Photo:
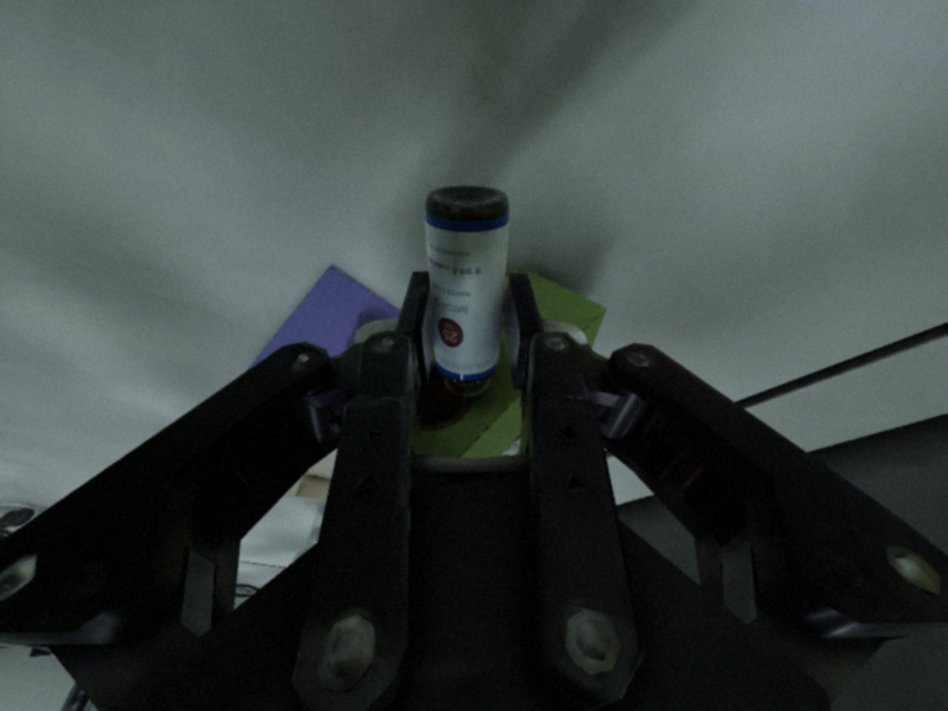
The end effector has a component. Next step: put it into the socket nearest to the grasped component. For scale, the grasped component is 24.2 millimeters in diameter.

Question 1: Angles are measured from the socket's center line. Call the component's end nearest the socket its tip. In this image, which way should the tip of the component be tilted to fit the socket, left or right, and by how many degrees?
Right, 2.0 degrees
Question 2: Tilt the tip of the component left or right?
Right
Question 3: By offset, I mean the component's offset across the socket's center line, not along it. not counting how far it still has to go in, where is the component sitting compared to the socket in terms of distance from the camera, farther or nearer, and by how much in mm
farther, 1 mm
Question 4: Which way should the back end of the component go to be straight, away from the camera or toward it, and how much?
Toward the camera, 8.6 degrees.
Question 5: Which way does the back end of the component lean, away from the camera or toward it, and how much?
Away from the camera, 8.6 degrees.
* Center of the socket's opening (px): (432, 393)
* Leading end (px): (467, 380)
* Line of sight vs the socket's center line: 36.5°
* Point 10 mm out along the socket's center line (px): (430, 378)
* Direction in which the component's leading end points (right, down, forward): [-0.01, 0.78, 0.63]
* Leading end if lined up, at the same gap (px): (431, 386)
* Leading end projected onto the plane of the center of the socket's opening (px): (467, 387)
